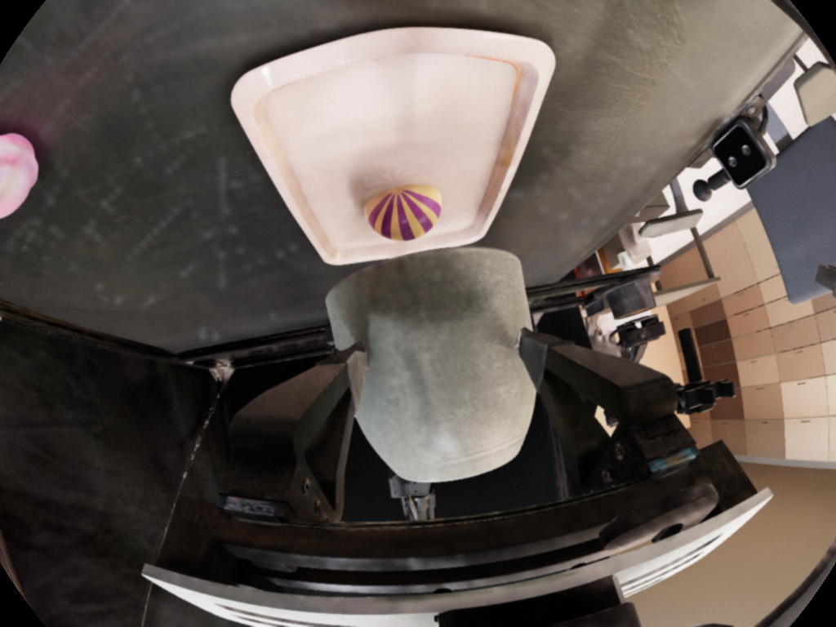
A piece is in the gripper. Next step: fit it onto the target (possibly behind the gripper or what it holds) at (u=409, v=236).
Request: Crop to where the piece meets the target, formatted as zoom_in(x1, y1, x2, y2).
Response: zoom_in(290, 130, 570, 410)
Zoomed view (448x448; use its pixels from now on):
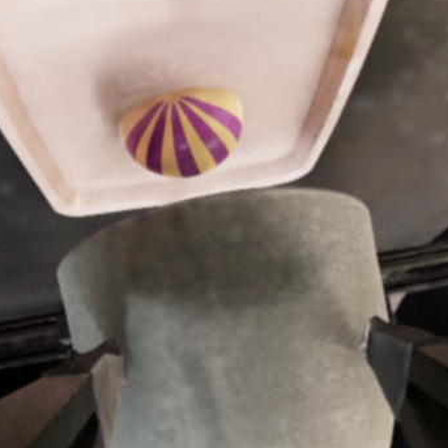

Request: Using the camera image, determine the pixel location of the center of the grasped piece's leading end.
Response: (216, 250)

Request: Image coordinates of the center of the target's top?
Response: (191, 171)

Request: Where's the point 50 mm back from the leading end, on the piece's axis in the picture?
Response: (240, 375)

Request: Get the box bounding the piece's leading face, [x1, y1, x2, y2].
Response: [58, 183, 367, 293]

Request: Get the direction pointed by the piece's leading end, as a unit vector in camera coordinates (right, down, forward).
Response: [-0.18, -0.96, 0.21]

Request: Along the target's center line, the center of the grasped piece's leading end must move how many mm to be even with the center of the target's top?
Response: 41 mm

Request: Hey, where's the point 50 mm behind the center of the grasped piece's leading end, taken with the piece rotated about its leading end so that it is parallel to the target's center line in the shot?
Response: (241, 375)

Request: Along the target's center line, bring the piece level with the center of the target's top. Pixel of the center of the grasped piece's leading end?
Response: (197, 160)

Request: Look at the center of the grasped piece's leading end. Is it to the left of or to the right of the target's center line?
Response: Right

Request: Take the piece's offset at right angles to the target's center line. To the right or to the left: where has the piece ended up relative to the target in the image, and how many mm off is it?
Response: To the right, 3 mm

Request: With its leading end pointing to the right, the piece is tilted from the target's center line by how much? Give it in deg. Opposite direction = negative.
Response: 0

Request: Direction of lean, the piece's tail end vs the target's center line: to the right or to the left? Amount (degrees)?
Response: 0°

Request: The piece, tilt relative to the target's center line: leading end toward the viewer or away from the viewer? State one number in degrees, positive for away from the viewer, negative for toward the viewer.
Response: -1

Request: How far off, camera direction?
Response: 9 mm too close to the camera.

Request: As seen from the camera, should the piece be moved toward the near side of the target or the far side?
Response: far
